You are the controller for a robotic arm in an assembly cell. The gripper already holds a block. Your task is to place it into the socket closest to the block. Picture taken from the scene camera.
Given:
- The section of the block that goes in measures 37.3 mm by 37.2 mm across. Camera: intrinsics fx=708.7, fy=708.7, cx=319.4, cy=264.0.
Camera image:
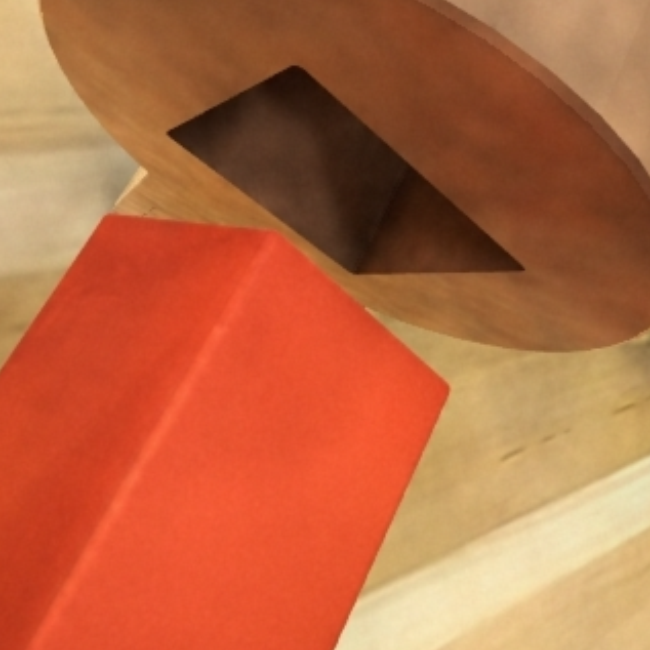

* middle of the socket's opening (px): (331, 196)
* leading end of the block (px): (276, 296)
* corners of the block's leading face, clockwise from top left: (105, 209), (277, 225), (457, 388), (276, 337)
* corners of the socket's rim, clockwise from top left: (163, 132), (296, 63), (530, 272), (351, 274)
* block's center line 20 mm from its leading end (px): (200, 435)
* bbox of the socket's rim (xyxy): [163, 63, 530, 274]
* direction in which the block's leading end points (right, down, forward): [0.45, -0.84, 0.30]
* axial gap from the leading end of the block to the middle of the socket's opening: 15.8 mm
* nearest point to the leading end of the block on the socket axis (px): (278, 295)
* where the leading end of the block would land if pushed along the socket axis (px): (330, 198)
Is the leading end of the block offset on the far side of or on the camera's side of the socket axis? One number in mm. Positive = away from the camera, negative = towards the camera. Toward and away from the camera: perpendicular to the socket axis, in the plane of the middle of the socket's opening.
0.9
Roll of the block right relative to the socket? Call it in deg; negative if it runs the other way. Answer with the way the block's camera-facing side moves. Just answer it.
13
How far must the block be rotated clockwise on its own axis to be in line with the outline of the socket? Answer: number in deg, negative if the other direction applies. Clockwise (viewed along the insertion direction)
-13
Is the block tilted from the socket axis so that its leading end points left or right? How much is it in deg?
0°
